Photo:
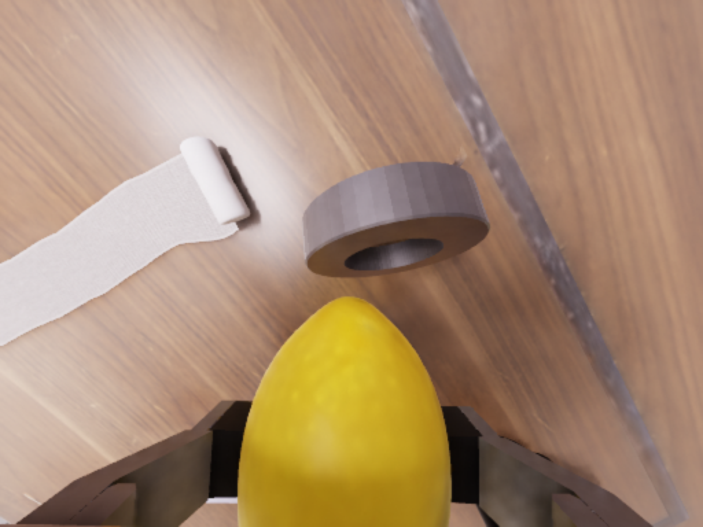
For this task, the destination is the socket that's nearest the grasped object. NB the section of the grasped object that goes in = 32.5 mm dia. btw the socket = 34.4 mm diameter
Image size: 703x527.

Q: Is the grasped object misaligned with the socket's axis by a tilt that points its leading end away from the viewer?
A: no

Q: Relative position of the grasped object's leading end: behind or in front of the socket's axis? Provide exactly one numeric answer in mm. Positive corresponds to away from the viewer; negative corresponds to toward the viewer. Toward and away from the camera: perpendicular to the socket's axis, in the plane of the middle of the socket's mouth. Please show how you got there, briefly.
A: Leading end at [349, 296], socket at [392, 257]
Gap along the axis ≈ 11.7 mm
Pushed straight in, it lands at [344, 262]
Its miss has a component of 3.4 px toward the viewer
Scale that way ≈ 0.77 px/mm
Offset = 3.4 / 0.77 = 4.4 mm
Answer: -4.4

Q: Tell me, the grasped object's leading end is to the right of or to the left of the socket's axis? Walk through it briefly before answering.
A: Leading end at [349, 296], socket at [392, 257]
Gap along the axis ≈ 11.7 mm
Pushed straight in, it lands at [344, 262]
Its miss has a component of 47.7 px to the left
Scale that way ≈ 2.9 px/mm
Offset = 47.7 / 2.9 = 16.4 mm
Answer: left

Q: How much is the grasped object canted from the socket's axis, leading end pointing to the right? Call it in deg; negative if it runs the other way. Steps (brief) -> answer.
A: Leading end at [349, 296]
50 mm back along its center line: [346, 457]
If it were straight, that would be at [375, 484]
The difference has a component of 30.7 px to the left
At about 3.43 px/mm, that's 30.7 / 3.43 = 9.0 mm
Its tail end leans asin(9.0 / 50) = 10° that way, so its leading end points to the right
Answer: 10

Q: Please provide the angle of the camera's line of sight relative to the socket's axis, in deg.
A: 75°

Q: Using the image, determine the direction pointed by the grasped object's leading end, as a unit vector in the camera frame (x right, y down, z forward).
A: [0.02, -1.00, 0.05]

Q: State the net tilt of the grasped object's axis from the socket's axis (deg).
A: 15°
